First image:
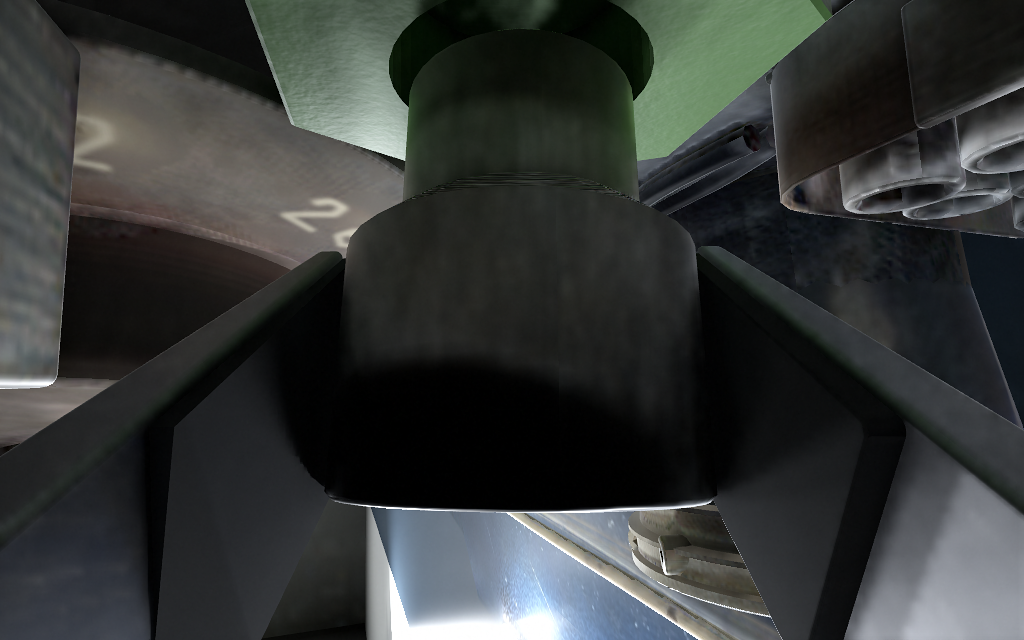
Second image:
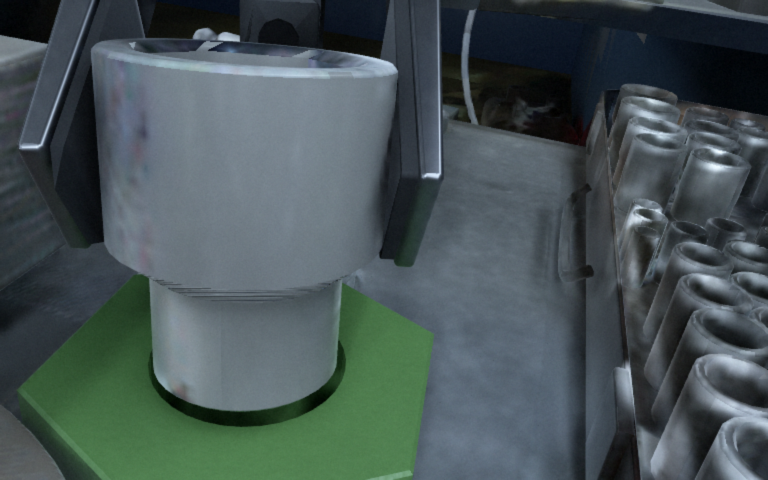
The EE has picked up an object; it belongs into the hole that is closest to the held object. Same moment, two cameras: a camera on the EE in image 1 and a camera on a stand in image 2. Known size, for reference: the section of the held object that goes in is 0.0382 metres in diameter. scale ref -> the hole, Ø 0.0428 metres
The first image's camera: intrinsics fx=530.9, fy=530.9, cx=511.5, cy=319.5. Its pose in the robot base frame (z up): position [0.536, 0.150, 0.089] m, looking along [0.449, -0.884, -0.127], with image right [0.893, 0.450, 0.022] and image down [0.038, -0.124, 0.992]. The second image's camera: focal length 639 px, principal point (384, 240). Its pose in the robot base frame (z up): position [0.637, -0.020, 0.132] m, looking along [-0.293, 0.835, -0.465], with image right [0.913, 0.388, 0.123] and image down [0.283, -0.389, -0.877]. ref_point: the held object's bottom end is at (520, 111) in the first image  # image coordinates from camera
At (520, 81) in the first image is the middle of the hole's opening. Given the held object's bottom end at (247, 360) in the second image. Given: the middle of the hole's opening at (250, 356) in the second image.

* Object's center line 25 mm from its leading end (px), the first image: (520, 243)
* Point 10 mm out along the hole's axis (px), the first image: (522, 138)
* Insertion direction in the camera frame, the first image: [-0.02, -0.99, 0.13]
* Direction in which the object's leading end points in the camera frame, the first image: [0.01, -0.97, 0.26]
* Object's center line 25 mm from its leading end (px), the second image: (249, 252)
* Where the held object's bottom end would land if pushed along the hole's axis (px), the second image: (247, 370)
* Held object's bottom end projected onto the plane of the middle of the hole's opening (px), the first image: (520, 96)
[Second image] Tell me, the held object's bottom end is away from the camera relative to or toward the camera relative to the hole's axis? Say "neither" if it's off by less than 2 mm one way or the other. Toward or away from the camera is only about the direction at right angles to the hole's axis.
Toward
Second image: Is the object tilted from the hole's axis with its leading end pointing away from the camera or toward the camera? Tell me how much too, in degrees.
8° toward
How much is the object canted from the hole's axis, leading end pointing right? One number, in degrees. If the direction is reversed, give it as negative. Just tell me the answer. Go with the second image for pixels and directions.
1
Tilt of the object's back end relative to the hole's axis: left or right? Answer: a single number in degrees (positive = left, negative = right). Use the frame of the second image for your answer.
1
